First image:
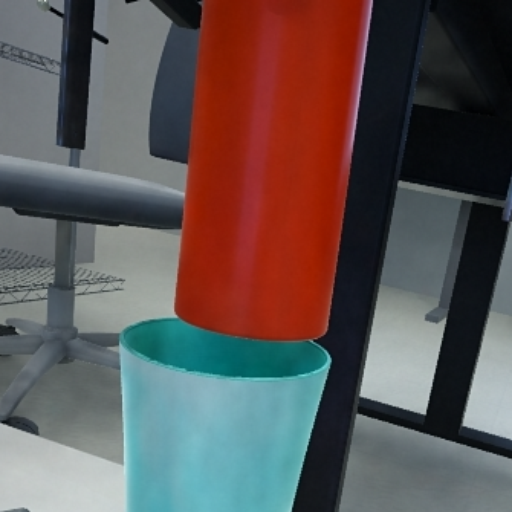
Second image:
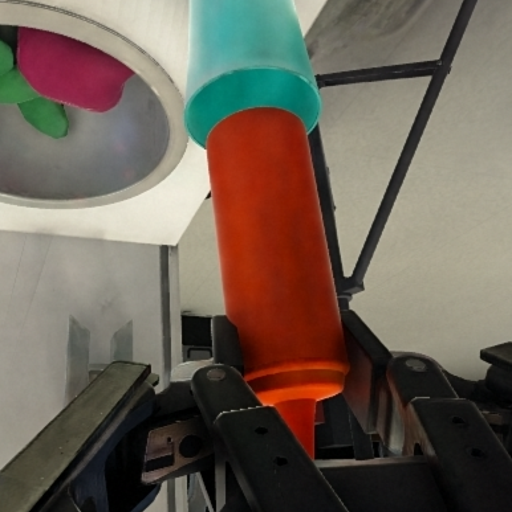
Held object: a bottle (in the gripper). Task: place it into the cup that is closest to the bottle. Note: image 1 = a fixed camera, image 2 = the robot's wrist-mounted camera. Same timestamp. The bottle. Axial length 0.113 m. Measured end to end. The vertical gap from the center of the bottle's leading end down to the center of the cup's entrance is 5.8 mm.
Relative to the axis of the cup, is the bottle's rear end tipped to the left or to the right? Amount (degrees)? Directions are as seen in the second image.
Right, 2°

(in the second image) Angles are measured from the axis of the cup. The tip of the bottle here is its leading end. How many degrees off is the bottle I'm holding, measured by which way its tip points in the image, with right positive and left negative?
-2°

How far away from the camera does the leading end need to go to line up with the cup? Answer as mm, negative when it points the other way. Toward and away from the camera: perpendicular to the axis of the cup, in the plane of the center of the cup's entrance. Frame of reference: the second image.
-4

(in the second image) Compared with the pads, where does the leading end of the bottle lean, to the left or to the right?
Left
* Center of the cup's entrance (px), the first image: (230, 344)
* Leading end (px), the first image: (252, 323)
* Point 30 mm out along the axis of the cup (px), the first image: (246, 217)
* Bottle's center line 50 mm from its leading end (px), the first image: (279, 100)
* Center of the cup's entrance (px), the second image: (252, 117)
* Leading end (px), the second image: (255, 138)
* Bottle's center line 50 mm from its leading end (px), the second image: (274, 266)
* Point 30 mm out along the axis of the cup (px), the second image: (260, 191)
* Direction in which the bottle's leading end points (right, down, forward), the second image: [-0.09, -0.93, 0.37]
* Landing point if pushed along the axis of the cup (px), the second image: (254, 125)
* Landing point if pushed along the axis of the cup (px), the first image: (249, 346)

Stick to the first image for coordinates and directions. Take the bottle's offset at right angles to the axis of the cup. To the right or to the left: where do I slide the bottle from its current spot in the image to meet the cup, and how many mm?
To the left, 4 mm
